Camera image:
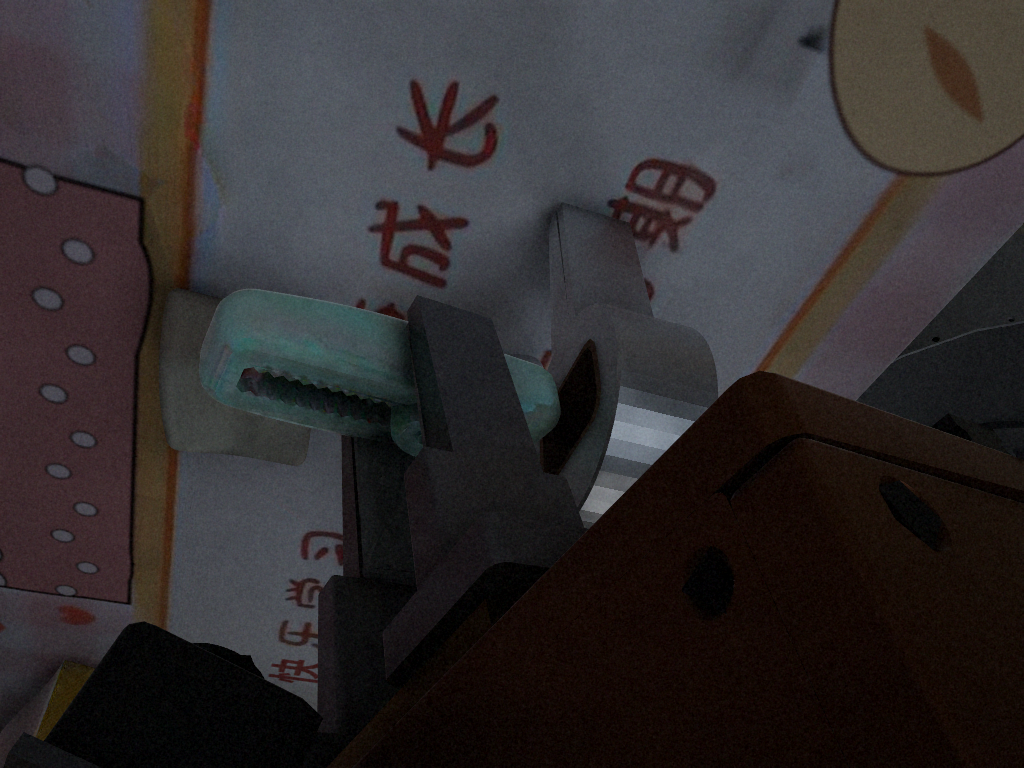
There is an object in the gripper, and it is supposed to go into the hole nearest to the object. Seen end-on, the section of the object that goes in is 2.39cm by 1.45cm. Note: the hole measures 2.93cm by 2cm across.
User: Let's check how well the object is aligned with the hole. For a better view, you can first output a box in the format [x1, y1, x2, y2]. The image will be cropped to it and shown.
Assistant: [180, 110, 790, 720]
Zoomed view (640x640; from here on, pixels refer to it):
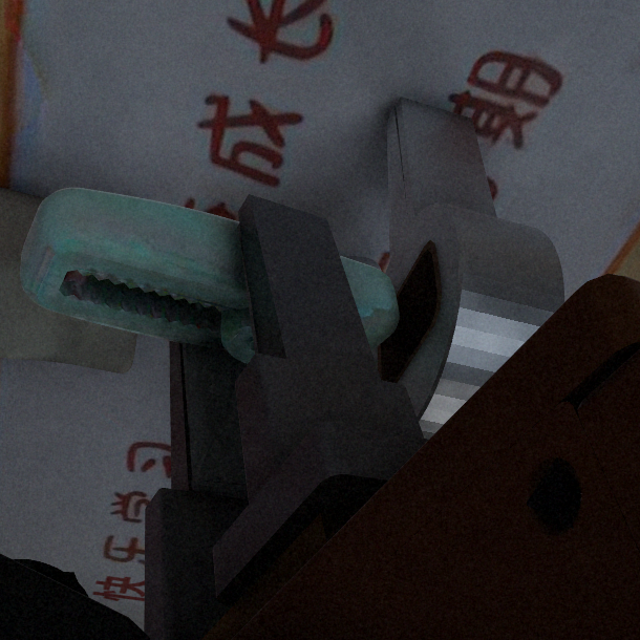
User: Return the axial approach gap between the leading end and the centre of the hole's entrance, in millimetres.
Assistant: 6 mm
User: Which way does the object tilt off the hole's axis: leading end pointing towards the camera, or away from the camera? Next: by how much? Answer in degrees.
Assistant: away, 13°
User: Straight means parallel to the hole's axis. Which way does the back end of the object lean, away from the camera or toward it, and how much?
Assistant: Toward the camera, 13 degrees.
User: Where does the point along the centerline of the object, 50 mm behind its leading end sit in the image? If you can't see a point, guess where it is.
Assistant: [143, 268]
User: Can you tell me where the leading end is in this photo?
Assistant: [379, 324]
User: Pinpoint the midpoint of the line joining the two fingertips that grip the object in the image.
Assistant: [245, 279]
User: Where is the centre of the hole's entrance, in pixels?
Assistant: [406, 320]
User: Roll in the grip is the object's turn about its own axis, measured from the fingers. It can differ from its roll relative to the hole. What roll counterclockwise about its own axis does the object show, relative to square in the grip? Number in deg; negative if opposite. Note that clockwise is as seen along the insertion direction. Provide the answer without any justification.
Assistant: -11
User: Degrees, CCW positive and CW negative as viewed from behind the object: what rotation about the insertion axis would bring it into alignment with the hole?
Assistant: 7°
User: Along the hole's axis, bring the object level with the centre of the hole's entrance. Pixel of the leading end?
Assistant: [404, 330]
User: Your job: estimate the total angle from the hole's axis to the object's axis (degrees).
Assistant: 13°
